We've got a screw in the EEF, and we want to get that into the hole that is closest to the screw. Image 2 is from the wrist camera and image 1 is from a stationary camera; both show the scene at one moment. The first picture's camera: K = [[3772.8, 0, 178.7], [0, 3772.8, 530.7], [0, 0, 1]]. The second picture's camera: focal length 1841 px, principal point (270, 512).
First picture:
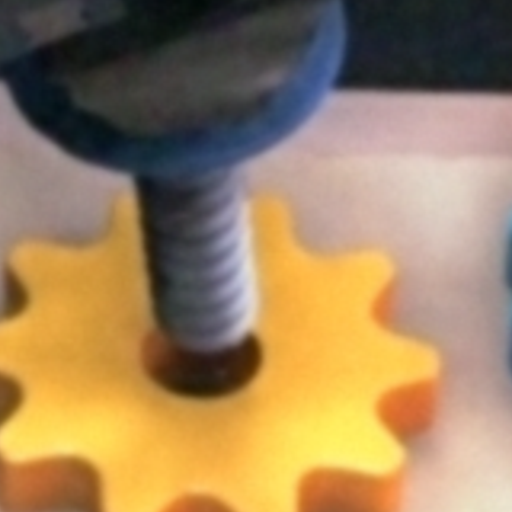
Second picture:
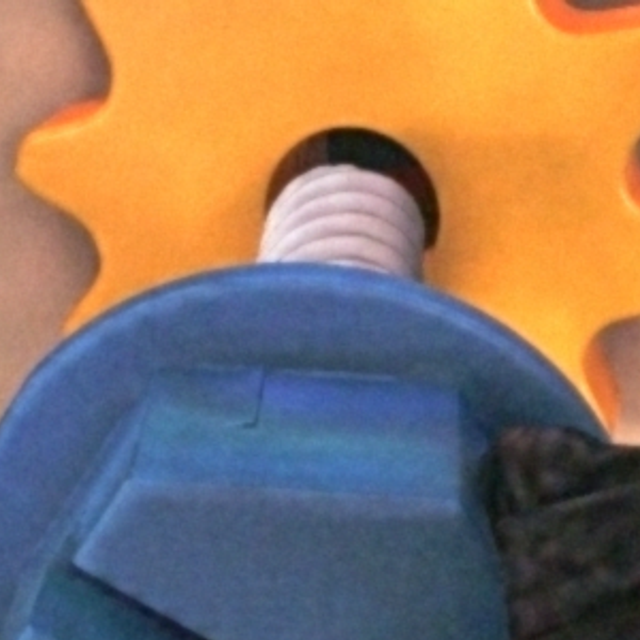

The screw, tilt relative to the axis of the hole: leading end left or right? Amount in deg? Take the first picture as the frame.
6.0° right

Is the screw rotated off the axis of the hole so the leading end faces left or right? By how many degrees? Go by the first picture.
6.0° right
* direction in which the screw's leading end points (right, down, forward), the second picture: [0.08, -0.50, 0.86]
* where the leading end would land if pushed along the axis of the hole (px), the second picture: (354, 213)
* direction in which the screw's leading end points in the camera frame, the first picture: [0.08, 0.54, 0.84]
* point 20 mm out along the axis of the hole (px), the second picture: (287, 300)
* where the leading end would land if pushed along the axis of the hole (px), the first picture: (202, 355)
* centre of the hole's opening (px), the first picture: (200, 353)
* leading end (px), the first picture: (204, 315)
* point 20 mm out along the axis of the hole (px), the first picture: (207, 223)

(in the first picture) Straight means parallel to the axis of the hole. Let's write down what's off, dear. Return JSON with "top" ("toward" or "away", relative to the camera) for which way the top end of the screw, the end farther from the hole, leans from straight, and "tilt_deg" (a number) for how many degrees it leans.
{"top": "toward", "tilt_deg": 9.0}

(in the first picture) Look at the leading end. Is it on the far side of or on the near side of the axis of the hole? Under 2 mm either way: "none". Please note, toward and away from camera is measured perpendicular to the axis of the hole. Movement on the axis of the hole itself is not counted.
none
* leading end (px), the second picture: (336, 237)
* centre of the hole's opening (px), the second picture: (351, 215)
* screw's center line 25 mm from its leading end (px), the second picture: (316, 390)

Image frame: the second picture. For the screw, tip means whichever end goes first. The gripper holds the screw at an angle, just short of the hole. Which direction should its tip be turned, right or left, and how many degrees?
Right, 9.9 degrees

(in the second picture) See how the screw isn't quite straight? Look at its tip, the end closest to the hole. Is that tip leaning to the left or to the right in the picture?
Left
